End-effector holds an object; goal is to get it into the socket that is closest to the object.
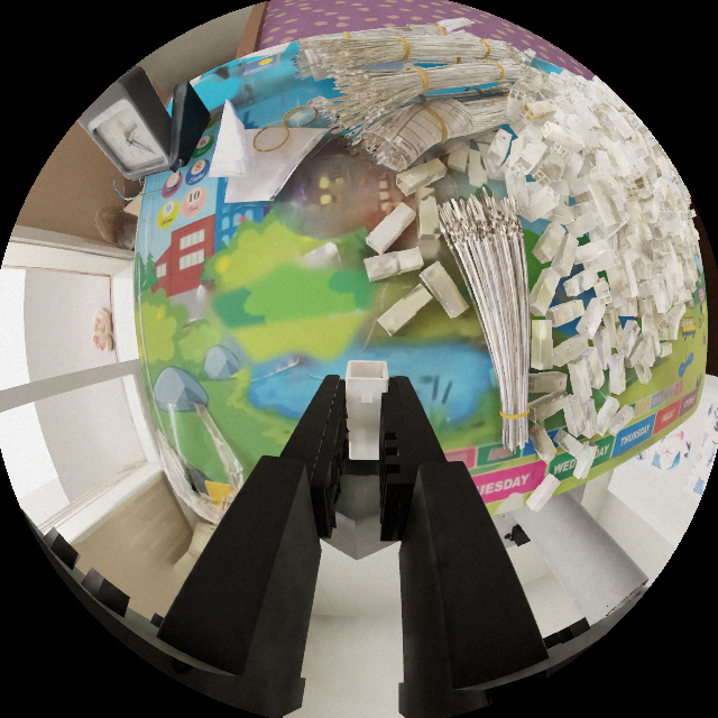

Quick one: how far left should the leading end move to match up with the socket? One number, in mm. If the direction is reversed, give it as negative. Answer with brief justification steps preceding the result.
Leading end at [365, 448], socket at [360, 461]
Gap along the axis ≈ 5.4 mm
Pushed straight in, it lands at [365, 461]
Its miss has a component of 5.1 px right
Scale that way ≈ 3.3 px/mm
Offset = 5.1 / 3.3 = 1.5 mm
Answer: +1.5
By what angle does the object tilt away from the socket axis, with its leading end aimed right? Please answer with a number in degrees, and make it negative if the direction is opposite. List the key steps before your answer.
Leading end at [365, 448]
20 mm back along its center line: [366, 391]
If it were straight, that would be at [365, 389]
The difference has a component of 1.3 px right
At about 4.04 px/mm, that's 1.3 / 4.04 = 0.3 mm
Its rear end leans asin(0.3 / 20) = 1° that way, so its leading end points left
Answer: -1
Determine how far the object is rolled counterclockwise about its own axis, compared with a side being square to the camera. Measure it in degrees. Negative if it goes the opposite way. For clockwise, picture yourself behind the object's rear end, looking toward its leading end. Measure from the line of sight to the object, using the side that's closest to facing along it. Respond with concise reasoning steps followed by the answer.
Across its leading end, its midline runs from [350, 448] to [380, 449]
Square to the camera, that would run from [350, 448] to [380, 449]
So it's rolled about 0°
Answer: 0
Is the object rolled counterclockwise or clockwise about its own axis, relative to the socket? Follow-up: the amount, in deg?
1° counterclockwise
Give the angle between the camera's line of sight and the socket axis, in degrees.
45
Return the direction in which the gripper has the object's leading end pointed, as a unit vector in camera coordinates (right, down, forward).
[0.00, 0.91, 0.42]
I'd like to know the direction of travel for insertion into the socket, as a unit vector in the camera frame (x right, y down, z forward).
[0.01, 0.93, 0.38]
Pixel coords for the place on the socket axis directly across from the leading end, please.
[360, 448]
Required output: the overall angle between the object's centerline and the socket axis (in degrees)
3
